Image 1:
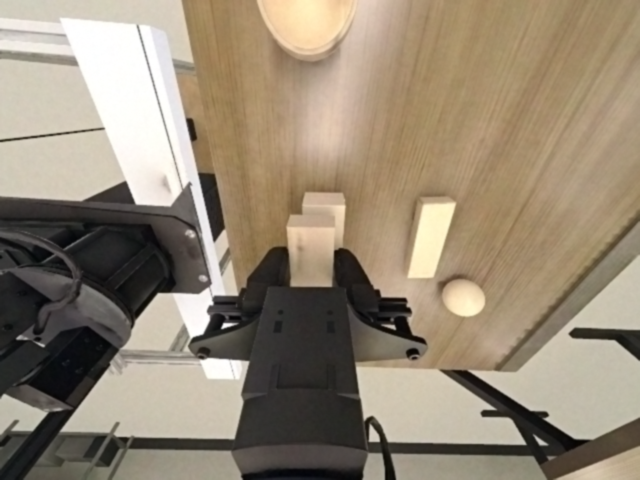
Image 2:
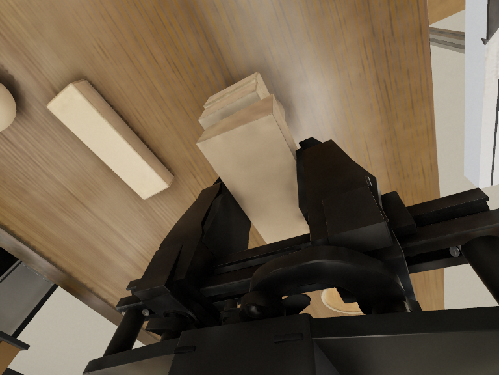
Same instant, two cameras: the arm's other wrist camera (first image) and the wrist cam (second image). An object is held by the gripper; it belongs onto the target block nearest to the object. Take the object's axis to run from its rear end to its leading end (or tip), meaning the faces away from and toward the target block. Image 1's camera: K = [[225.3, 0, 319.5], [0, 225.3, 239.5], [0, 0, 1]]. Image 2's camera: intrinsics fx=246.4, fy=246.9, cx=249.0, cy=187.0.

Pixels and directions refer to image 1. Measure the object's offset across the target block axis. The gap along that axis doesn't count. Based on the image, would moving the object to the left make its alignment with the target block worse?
Yes

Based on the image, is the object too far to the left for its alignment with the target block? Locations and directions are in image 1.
Yes

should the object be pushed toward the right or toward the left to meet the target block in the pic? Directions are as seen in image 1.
toward the right

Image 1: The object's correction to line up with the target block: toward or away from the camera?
Away

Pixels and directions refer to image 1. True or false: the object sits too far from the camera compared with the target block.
False

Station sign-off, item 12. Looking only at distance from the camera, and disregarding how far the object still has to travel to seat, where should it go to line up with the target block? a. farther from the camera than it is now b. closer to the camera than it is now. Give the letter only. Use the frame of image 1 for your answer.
a
